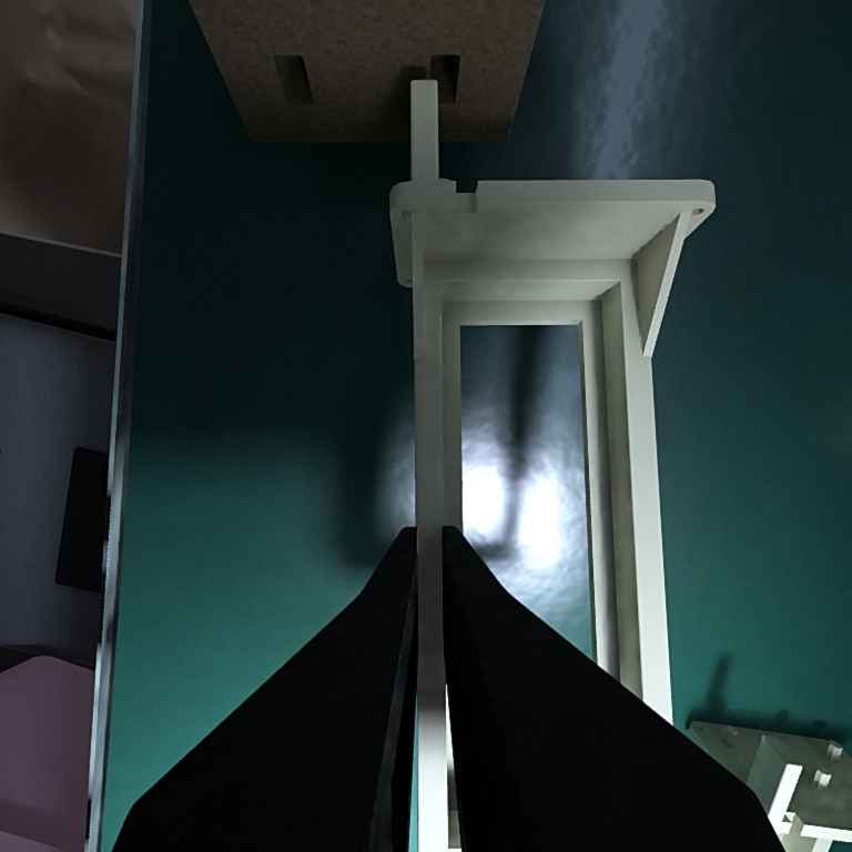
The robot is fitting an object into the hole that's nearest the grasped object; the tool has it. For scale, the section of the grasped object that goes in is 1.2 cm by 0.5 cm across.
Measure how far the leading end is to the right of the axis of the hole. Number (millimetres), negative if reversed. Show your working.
Leading end at (423,101), hole at (443,80)
Gap along the axis ≈ 5.7 mm
Pushed straight in, it lands at (423,74)
Its miss has a component of 20.6 px left
Scale that way ≈ 5.08 px/mm
Offset = 20.6 / 5.08 = 4.1 mm
Final answer: -4.1
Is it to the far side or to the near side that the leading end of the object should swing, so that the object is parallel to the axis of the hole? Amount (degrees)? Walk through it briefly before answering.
Leading end at (423,101)
50 mm back along its center line: (426,353)
If it were straight, that would be at (431,352)
The difference has a component of 1.4 px to the far side
At about 1.48 px/mm, that's 1.4 / 1.48 = 0.9 mm
Its rear end leans asin(0.9 / 50) = 1° that way, so its leading end points to the near side
Final answer: far side, 1 degree
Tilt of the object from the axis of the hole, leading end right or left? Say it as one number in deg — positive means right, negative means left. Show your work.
Leading end at (423,101)
50 mm back along its center line: (426,353)
If it were straight, that would be at (431,352)
The difference has a component of 5.6 px left
At about 5.48 px/mm, that's 5.6 / 5.48 = 1.0 mm
Its rear end leans asin(1.0 / 50) = 1° that way, so its leading end points right
Final answer: +1
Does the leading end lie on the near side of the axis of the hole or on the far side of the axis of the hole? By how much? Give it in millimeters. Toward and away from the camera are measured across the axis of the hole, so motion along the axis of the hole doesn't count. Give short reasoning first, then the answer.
Leading end at (423,101), hole at (443,80)
Gap along the axis ≈ 5.7 mm
Pushed straight in, it lands at (423,74)
Its miss has a component of 7.0 px to the near side
Scale that way ≈ 3.92 px/mm
Offset = 7.0 / 3.92 = 1.8 mm
Final answer: near side, 1.8 mm
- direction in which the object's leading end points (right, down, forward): [-0.01, -0.99, 0.12]
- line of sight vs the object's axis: 52 degrees
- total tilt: 2 degrees
